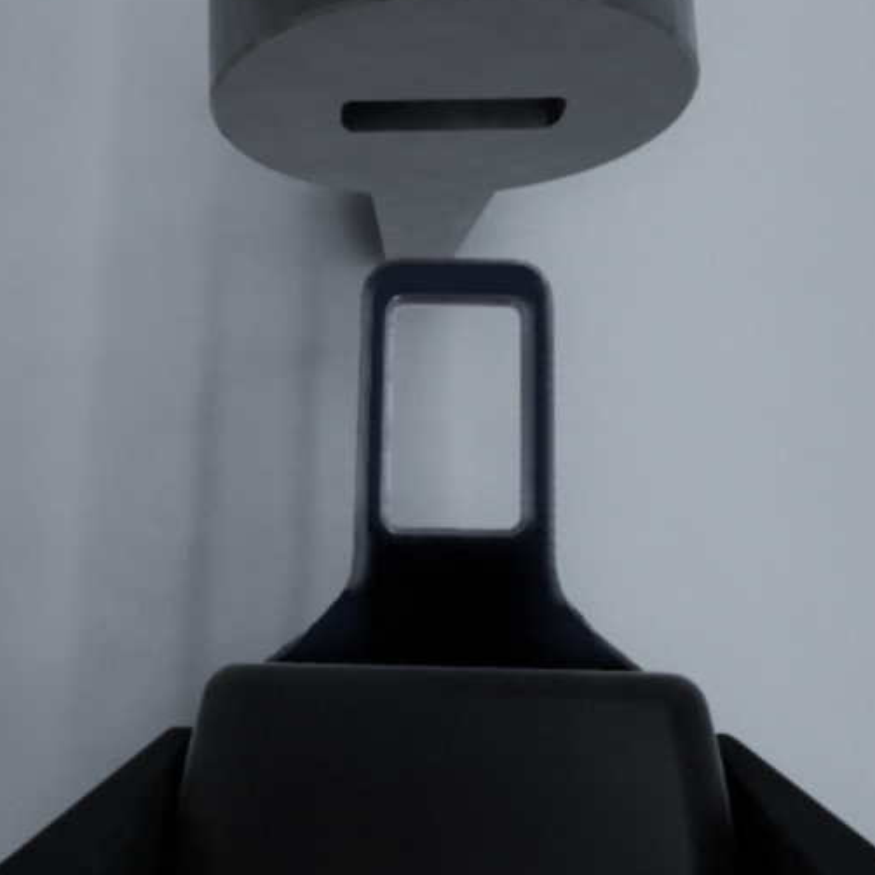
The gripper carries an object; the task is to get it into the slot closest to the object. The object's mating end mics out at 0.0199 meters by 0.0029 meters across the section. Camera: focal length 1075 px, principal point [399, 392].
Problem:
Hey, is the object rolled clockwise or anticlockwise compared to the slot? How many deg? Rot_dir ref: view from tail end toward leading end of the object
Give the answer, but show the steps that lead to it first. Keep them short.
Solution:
Across its leading end, its midline runs from [372, 259] to [542, 261]
Matched to the slot, that would run from [372, 257] to [541, 263]
So it's rolled about 5° anticlockwise
So: Anticlockwise, 5°
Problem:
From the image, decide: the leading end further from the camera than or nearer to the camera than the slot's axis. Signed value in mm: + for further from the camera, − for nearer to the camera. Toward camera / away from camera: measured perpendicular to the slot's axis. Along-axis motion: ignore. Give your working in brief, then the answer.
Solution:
Leading end at [457, 260], slot at [452, 115]
Gap along the axis ≈ 19.5 mm
Pushed straight in, it lands at [448, 85]
Its miss has a component of 30.4 px nearer to the camera
Scale that way ≈ 3.83 px/mm
Offset = 30.4 / 3.83 = 7.9 mm
So: -7.9
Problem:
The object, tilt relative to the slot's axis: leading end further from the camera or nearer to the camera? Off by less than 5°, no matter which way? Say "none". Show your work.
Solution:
If it were straight, the object would be seen about 74° from end-on
It's seen about 71° from end-on
Its tail end leans 74 - 71 = 3° nearer to the camera, so its leading end points further from the camera
So: none
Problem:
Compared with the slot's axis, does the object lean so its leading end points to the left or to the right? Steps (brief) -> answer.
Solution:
Leading end at [457, 260]
50 mm back along its center line: [451, 762]
If it were straight, that would be at [481, 758]
The difference has a component of 30.0 px to the left
At about 10.44 px/mm, that's 30.0 / 10.44 = 2.9 mm
Its tail end leans asin(2.9 / 50) = 3° that way, so its leading end points to the right
So: Right
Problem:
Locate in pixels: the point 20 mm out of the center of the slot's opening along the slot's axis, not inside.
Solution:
[460, 284]
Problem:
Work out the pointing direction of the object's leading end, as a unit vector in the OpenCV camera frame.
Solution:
[0.02, -0.98, 0.21]
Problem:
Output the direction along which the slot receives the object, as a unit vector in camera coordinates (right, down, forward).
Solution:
[-0.04, -0.99, 0.16]
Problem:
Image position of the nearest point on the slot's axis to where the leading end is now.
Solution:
[460, 280]
